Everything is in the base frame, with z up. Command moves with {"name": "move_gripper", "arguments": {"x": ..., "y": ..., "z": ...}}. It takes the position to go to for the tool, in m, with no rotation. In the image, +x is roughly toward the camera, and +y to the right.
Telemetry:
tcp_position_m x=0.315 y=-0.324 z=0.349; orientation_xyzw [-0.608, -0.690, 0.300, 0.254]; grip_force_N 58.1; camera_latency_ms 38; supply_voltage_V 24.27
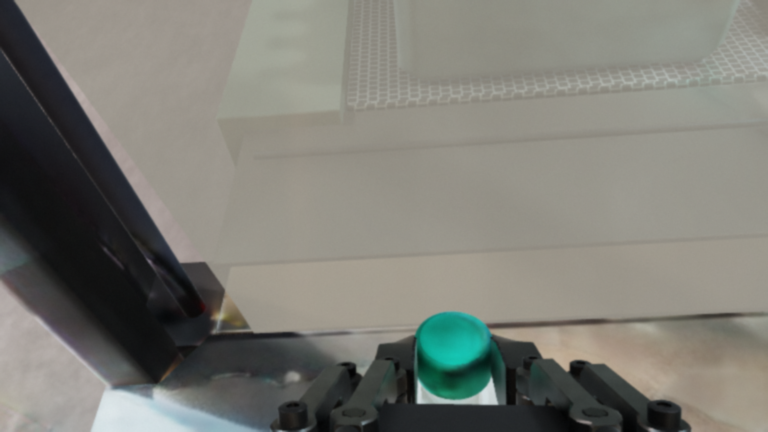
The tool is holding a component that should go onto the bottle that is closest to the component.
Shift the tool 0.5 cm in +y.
{"name": "move_gripper", "arguments": {"x": 0.315, "y": -0.319, "z": 0.349}}

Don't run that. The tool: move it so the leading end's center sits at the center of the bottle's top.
{"name": "move_gripper", "arguments": {"x": 0.315, "y": -0.325, "z": 0.340}}
